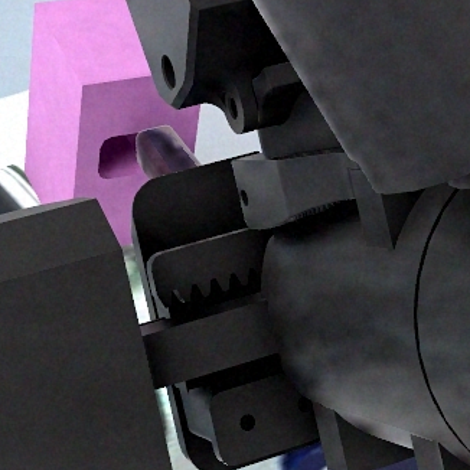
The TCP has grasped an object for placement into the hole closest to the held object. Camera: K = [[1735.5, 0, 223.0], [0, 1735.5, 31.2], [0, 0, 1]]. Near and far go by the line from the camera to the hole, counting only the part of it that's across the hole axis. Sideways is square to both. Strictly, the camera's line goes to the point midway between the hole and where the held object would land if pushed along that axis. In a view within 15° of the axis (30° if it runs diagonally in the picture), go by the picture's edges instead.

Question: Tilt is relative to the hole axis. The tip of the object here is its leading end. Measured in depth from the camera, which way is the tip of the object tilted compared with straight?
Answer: Away from the camera
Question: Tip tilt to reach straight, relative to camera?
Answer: 6° toward the camera.
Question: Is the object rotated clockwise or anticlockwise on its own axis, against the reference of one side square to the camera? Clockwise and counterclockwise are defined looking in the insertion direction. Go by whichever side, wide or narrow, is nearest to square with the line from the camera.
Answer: Clockwise
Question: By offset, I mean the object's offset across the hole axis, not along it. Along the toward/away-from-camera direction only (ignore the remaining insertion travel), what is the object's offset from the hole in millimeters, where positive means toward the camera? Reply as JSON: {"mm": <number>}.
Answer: {"mm": 6}
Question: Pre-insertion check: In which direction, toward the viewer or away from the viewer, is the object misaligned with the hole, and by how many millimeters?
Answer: Toward the viewer, 6 mm
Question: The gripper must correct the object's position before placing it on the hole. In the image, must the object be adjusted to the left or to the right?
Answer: To the left
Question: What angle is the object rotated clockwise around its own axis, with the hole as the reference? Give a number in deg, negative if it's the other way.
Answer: -6
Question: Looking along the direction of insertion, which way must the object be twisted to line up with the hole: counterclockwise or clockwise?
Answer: clockwise
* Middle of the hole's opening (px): [125, 155]
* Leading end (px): [152, 142]
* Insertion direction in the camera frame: [-0.39, -0.53, 0.75]
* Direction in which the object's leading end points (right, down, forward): [-0.38, -0.44, 0.81]
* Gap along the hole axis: 7 mm
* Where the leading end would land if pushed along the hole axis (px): [143, 126]
